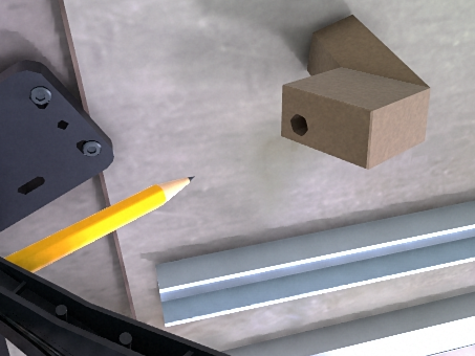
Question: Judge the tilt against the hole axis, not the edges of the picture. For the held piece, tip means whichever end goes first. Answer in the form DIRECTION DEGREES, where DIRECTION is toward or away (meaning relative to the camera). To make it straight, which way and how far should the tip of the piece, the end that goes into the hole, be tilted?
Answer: toward 2
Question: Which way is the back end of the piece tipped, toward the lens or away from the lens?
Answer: Toward the lens
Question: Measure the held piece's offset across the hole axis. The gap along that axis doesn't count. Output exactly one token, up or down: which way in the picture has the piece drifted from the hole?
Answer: down
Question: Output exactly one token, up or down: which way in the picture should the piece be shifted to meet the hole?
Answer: up
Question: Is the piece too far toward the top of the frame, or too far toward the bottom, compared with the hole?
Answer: Too far toward the bottom
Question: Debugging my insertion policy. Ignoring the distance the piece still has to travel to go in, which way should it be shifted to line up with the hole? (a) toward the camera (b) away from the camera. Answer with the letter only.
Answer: a
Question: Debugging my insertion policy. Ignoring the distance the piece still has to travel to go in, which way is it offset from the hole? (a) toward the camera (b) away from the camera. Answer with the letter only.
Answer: b
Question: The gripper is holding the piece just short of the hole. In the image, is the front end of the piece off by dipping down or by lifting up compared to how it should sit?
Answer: up
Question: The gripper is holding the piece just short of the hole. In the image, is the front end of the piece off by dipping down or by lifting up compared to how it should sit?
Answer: up
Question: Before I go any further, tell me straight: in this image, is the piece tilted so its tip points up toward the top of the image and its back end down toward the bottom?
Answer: Yes
